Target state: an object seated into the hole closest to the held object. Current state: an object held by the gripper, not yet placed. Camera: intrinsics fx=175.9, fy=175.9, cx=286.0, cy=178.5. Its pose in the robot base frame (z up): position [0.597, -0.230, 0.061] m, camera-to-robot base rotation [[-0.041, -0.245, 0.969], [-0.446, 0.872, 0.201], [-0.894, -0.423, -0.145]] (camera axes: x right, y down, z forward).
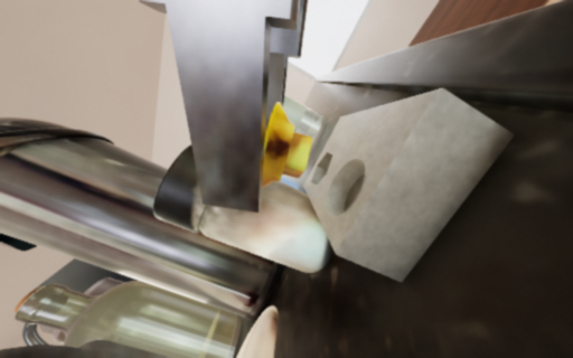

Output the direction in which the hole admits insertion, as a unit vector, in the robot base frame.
[0.00, 0.00, -1.00]
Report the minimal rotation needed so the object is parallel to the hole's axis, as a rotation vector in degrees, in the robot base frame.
[11, -3, 0]
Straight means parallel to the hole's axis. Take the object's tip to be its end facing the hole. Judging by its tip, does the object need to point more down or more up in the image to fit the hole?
down
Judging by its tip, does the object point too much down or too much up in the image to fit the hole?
up
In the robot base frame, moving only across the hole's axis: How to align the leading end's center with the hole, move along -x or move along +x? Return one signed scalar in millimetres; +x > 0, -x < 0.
-4
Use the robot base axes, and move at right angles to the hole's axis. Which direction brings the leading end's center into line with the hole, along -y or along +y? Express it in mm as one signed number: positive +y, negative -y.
3
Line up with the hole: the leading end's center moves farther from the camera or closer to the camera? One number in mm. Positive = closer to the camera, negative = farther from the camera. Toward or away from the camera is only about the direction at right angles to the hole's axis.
4
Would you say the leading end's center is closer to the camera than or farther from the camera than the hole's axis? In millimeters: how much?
Farther, 4 mm
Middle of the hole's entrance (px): [342, 187]
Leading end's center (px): [305, 159]
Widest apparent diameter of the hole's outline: 64 px
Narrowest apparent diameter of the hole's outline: 29 px
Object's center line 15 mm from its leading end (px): [271, 149]
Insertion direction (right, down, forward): [0.89, 0.42, 0.14]
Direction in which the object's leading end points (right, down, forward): [0.96, 0.26, 0.05]
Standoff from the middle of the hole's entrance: 19 mm
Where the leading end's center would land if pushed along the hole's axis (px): [343, 177]
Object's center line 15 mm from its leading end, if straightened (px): [273, 143]
